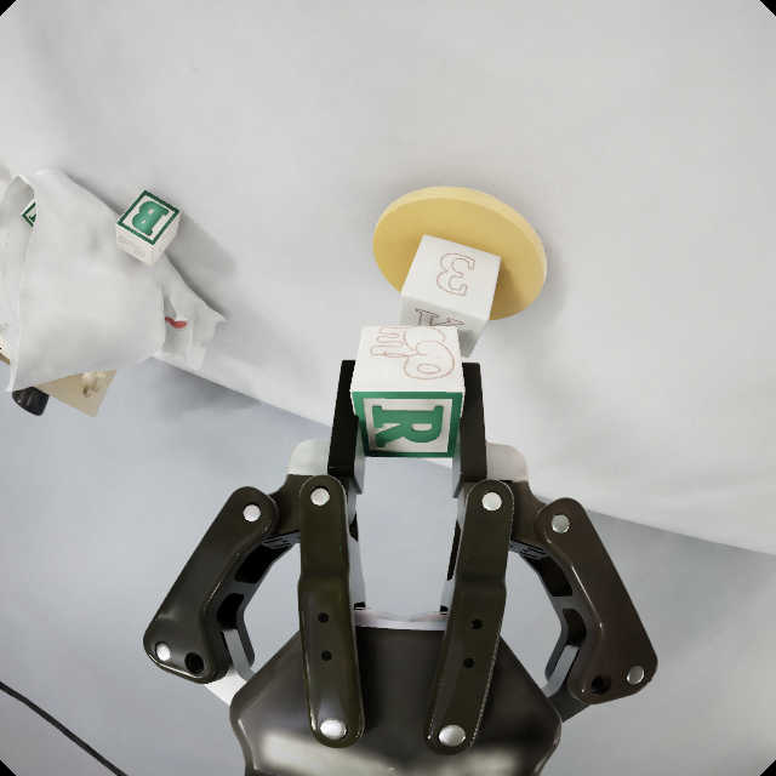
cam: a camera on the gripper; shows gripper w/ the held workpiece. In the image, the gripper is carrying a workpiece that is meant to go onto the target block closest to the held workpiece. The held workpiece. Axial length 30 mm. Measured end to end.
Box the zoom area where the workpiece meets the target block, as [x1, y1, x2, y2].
[340, 220, 610, 490]
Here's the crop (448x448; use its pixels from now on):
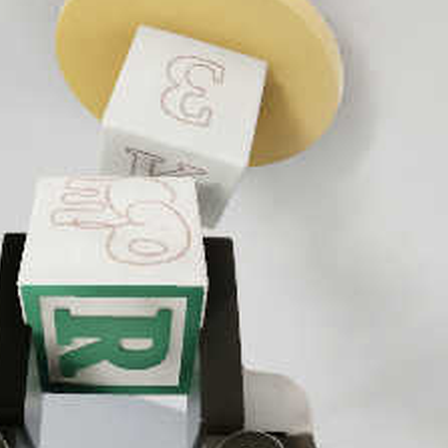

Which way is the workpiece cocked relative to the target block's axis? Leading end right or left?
Left

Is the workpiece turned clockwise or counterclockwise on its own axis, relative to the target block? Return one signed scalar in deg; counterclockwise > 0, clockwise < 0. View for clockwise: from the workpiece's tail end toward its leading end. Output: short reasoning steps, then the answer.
Across its leading end, its midline runs from (45, 234) to (190, 234)
Matched to the target block, that would run from (45, 224) to (188, 243)
So it's rolled about 10° counterclockwise
So: 10

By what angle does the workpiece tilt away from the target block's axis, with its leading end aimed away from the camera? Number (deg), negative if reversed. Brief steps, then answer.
If it were straight, the workpiece would be seen about 64° from end-on
It's seen about 39° from end-on
Its tail end leans 64 - 39 = 25° closer to the camera, so its leading end points farther from the camera
So: 25

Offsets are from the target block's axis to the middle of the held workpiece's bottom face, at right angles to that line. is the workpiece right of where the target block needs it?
no

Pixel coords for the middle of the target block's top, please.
(163, 182)

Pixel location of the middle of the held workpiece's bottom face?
(117, 234)

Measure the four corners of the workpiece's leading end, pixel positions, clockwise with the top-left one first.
(38, 174), (194, 173), (185, 286), (51, 285)

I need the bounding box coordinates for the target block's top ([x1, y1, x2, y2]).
[92, 121, 248, 233]

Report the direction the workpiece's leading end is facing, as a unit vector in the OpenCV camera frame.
[0.07, -0.69, 0.72]

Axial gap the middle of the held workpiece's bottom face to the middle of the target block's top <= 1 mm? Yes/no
No

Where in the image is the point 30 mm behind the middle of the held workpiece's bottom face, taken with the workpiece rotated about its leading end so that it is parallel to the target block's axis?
(72, 369)

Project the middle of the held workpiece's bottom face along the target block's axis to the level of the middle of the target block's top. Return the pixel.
(136, 176)

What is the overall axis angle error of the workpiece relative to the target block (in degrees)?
28 deg
